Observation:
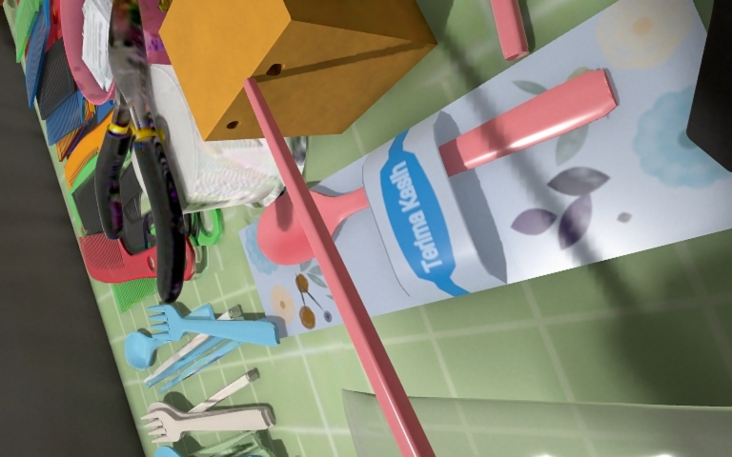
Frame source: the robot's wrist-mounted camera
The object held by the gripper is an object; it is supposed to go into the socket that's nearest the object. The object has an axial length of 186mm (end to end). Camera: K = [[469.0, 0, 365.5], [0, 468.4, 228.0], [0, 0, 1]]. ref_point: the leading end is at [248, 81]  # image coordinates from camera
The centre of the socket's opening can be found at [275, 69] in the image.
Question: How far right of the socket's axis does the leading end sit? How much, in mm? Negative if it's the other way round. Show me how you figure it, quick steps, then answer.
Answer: Leading end at [248, 81], socket at [275, 69]
Gap along the axis ≈ 0.2 mm
Pushed straight in, it lands at [248, 81]
Its miss has a component of 29.2 px left
Scale that way ≈ 3.65 px/mm
Offset = 29.2 / 3.65 = 8.0 mm
So: -8.0

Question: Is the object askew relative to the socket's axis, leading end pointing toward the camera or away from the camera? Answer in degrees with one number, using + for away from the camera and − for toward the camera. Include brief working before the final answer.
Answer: If it were straight, the object would be seen about 60° from end-on
It's seen about 54° from end-on
Its back end leans 60 - 54 = 6° toward the camera, so its leading end points away from the camera
So: 6

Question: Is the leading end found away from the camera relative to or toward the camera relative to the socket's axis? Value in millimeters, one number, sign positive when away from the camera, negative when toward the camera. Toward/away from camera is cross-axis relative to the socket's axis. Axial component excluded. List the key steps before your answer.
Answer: Leading end at [248, 81], socket at [275, 69]
Gap along the axis ≈ 0.2 mm
Pushed straight in, it lands at [248, 81]
Its miss has a component of 0.1 px away from the camera
Scale that way ≈ 1.97 px/mm
Offset = 0.1 / 1.97 = 0.1 mm
So: 0.1

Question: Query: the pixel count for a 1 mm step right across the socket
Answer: 3.6

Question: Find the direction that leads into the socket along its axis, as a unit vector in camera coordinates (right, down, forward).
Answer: [-0.41, -0.90, 0.16]

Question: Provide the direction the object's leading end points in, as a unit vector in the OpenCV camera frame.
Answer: [-0.42, -0.87, 0.26]

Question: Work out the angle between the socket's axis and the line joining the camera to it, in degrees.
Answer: 60
